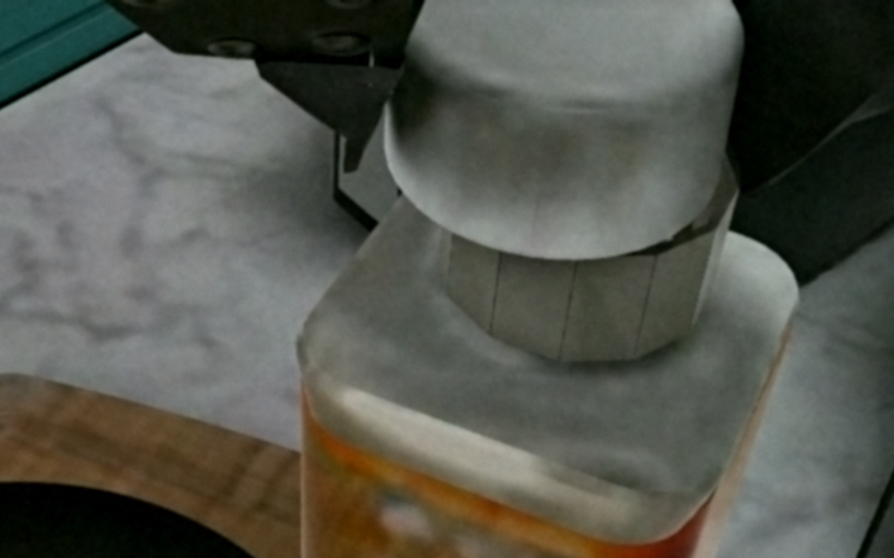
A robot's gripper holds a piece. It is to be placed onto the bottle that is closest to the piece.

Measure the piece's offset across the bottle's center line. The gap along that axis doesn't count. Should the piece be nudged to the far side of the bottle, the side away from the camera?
Yes
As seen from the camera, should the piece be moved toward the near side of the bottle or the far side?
far
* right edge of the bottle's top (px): (738, 187)
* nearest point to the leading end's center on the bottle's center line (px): (594, 155)
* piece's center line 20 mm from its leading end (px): (570, 16)
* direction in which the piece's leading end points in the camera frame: [-0.02, 0.67, 0.74]
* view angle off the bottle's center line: 55.1°
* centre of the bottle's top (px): (592, 167)
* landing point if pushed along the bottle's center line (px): (548, 170)
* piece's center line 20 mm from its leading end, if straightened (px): (571, 16)
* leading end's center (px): (550, 158)
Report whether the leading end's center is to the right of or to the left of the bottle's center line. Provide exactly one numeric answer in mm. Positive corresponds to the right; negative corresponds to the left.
-5.4
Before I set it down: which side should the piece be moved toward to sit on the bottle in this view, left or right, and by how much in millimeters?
Right, 5.4 millimeters
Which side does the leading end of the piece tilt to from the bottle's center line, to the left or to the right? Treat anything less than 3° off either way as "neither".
neither
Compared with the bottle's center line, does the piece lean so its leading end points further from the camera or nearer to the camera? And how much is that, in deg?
further, 0.3°
